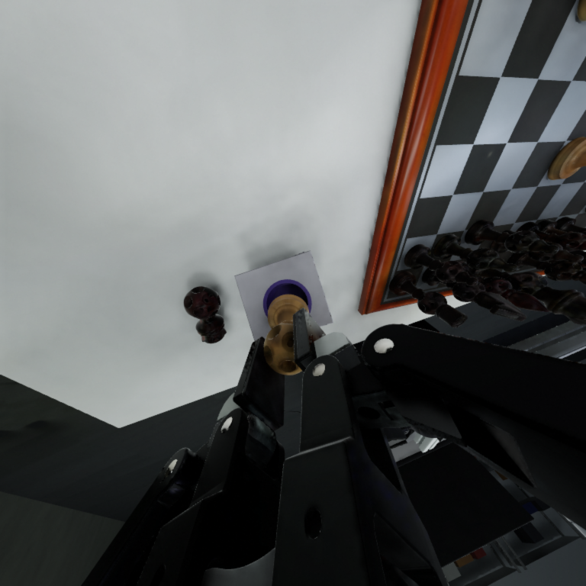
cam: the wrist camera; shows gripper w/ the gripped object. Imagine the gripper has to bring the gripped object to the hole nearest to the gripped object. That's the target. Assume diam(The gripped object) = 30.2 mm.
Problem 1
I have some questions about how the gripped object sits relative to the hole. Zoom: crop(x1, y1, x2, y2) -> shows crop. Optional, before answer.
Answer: crop(210, 250, 350, 390)
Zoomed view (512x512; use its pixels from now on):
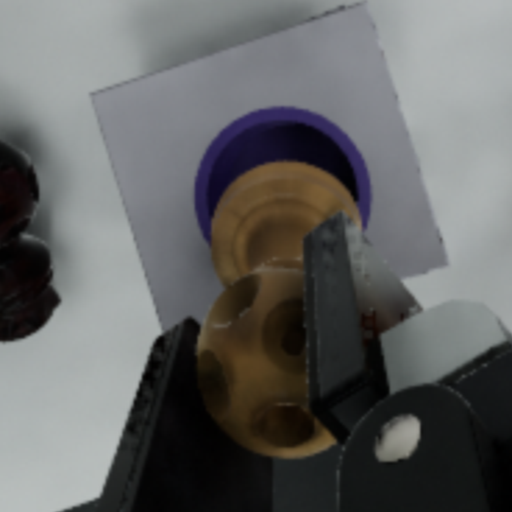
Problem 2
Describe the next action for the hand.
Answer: Tilt the gripped object's back end 5° left and 16° up in the image, pivoting on its leading end. Move the gripped object 1.9 mm left and 6.5 mm up in the image. Then guide it straight in.
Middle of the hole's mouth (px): (281, 196)
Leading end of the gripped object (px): (287, 231)
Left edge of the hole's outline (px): (206, 196)
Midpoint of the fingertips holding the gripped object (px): (294, 326)
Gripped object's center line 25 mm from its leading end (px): (283, 290)
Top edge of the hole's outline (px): (281, 119)
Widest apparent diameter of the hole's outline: 153 px
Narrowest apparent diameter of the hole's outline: 150 px
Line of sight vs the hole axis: 8°
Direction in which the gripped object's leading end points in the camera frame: [0.00, -0.29, 0.96]
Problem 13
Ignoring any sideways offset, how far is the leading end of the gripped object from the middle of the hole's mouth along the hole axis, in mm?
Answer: Can't tell exactly when looking along the axis: roughly 0 to 9 mm. A look from the side would help.
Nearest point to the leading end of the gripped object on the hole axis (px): (277, 198)
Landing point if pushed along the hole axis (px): (290, 227)
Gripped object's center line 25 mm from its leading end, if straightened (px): (270, 249)
